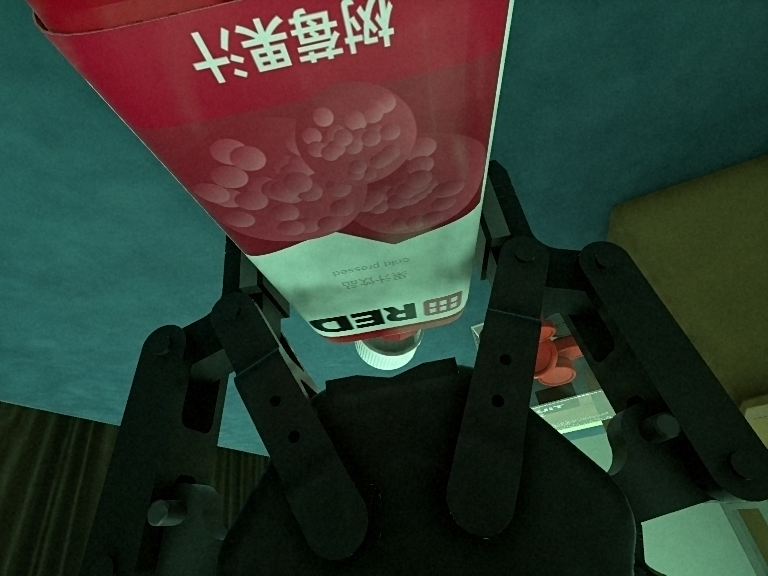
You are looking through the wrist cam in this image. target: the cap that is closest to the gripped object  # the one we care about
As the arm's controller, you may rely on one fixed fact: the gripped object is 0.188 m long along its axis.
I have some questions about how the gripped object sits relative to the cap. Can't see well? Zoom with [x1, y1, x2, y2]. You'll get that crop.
[290, 160, 580, 450]
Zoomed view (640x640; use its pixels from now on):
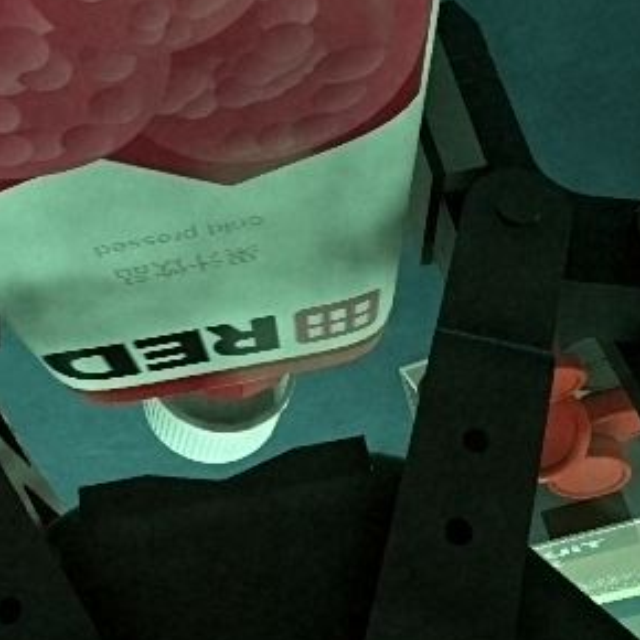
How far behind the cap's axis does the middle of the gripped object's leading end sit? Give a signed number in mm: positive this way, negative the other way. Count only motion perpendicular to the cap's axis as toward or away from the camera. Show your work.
Leading end at (232, 330), cap at (220, 360)
Gap along the axis ≈ 18.1 mm
Pushed straight in, it lands at (222, 366)
Its miss has a component of 5.0 px toward the viewer
Scale that way ≈ 3.51 px/mm
Offset = 5.0 / 3.51 = 1.4 mm
Final answer: -1.4
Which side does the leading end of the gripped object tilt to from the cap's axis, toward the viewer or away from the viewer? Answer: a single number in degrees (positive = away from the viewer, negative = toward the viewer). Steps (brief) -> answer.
Leading end at (232, 330)
50 mm back along its center line: (204, 233)
If it were straight, that would be at (269, 196)
The difference has a component of 45.5 px toward the viewer
At about 4.27 px/mm, that's 45.5 / 4.27 = 10.7 mm
Its back end leans asin(10.7 / 50) = 12° that way, so its leading end points away from the viewer
Final answer: 12
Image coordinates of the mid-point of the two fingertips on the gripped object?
(164, 70)
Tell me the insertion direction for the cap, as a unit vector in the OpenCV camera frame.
[-0.12, 0.54, 0.83]
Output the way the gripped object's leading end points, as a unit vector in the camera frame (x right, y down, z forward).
[0.13, 0.40, 0.91]
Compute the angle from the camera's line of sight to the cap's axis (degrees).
29
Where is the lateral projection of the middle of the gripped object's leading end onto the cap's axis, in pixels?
(230, 324)
